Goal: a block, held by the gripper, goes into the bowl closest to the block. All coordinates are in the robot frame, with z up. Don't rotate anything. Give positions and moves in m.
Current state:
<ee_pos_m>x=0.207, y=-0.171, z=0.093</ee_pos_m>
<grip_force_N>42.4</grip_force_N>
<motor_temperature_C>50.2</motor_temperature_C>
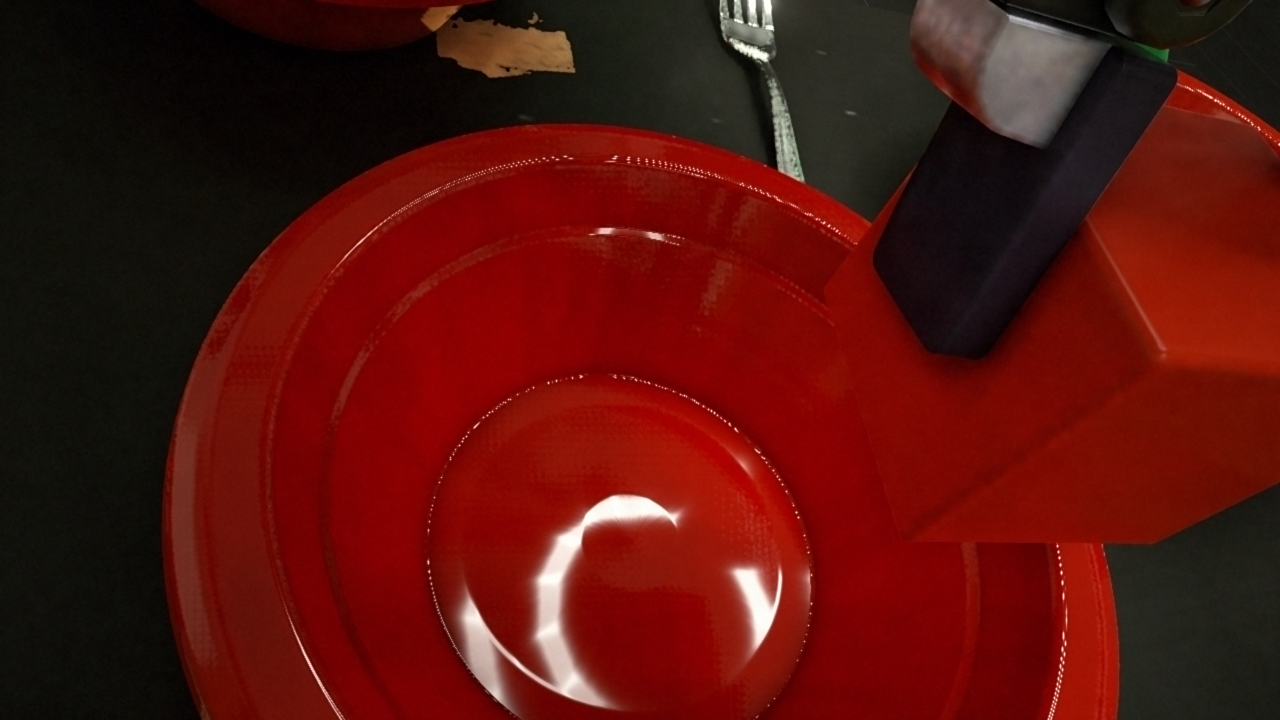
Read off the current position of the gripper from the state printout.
x=0.207, y=-0.171, z=0.093

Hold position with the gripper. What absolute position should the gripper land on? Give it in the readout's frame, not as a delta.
x=0.207, y=-0.171, z=0.093

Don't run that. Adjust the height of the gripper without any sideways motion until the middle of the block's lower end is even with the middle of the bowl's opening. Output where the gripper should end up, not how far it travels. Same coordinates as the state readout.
x=0.207, y=-0.171, z=0.062

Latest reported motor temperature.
50.2 C
